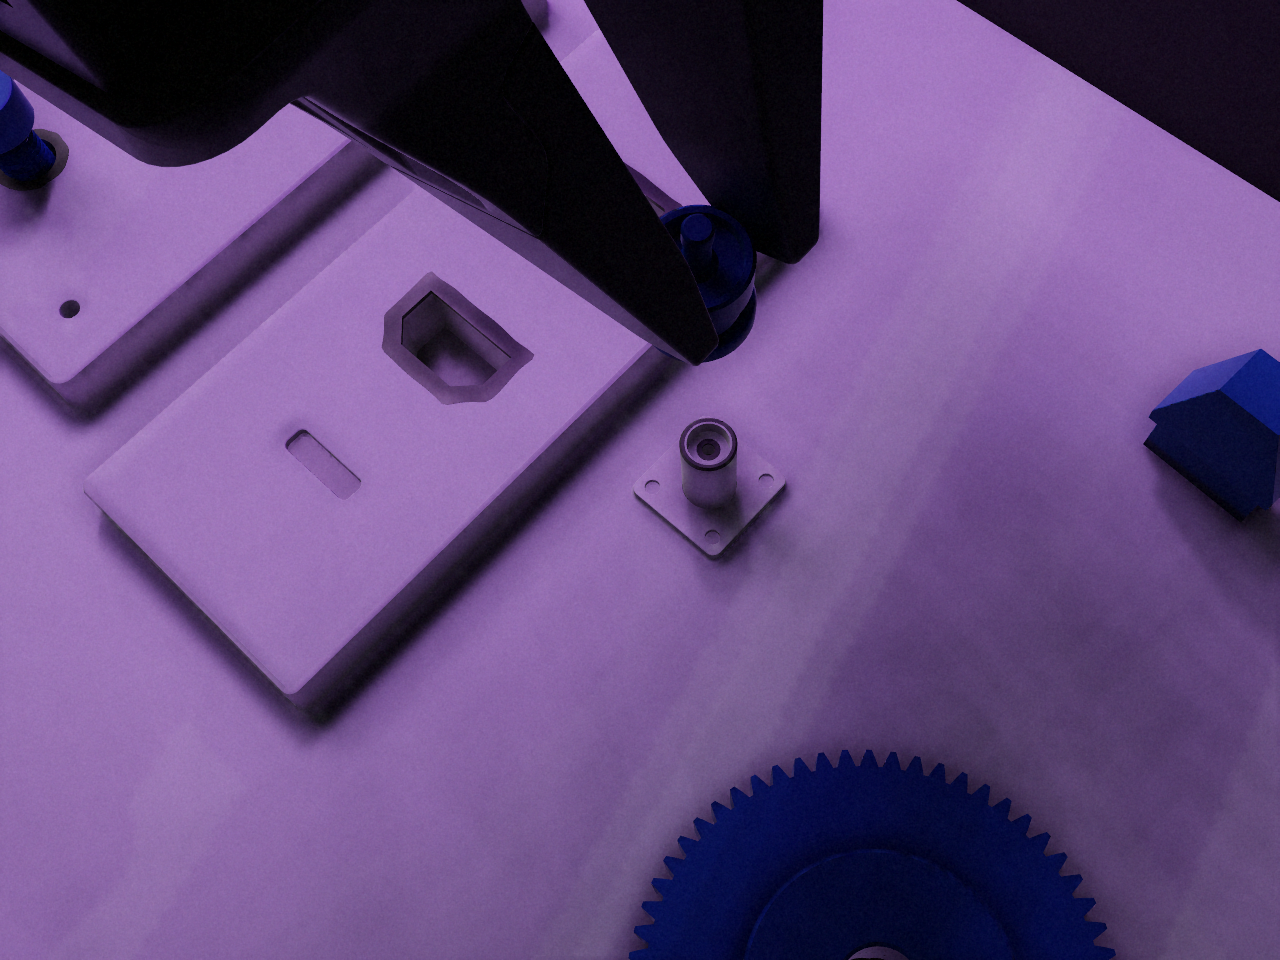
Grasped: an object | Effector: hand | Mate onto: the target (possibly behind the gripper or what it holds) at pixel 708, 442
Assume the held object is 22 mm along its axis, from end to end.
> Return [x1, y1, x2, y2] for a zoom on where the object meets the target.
[490, 120, 900, 530]
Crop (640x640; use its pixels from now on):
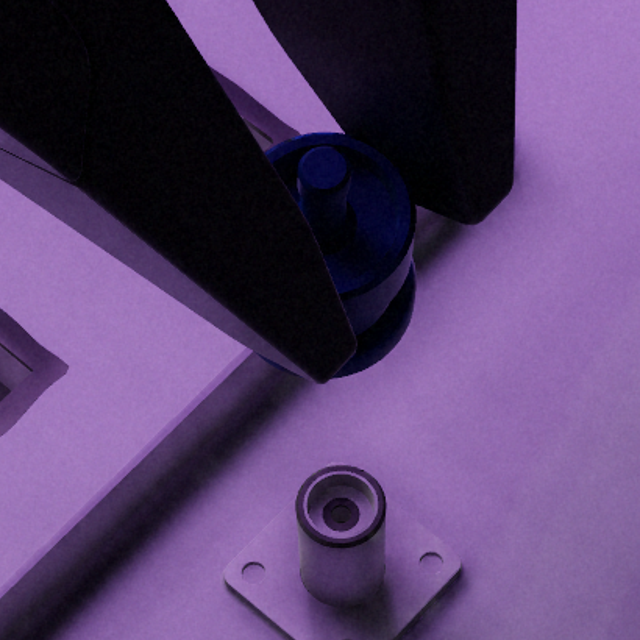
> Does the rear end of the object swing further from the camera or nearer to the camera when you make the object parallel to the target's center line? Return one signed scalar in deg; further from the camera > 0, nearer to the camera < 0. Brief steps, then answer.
If it were straight, the object would be seen about 30° from end-on
It's seen about 24° from end-on
Its rear end leans 30 - 24 = 6° nearer to the camera, so its lower end points further from the camera
Answer: 6
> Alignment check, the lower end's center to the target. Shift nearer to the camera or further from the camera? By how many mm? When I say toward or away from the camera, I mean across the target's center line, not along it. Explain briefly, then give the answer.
Lower end at (323, 297), target at (340, 504)
Gap along the axis ≈ 30.6 mm
Pushed straight on, it lands at (329, 464)
Its miss has a component of 39.7 px further from the camera
Scale that way ≈ 9.79 px/mm
Offset = 39.7 / 9.79 = 4.1 mm
Answer: 4.1 mm nearer
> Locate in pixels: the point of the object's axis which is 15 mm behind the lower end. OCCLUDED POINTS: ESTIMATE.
(323, 214)
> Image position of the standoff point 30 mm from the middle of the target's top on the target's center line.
(336, 345)
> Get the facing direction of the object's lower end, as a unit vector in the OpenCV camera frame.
[0.04, 0.28, 0.96]
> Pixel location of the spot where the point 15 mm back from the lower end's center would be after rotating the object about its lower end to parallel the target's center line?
(319, 193)
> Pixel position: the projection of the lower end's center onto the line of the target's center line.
(336, 341)
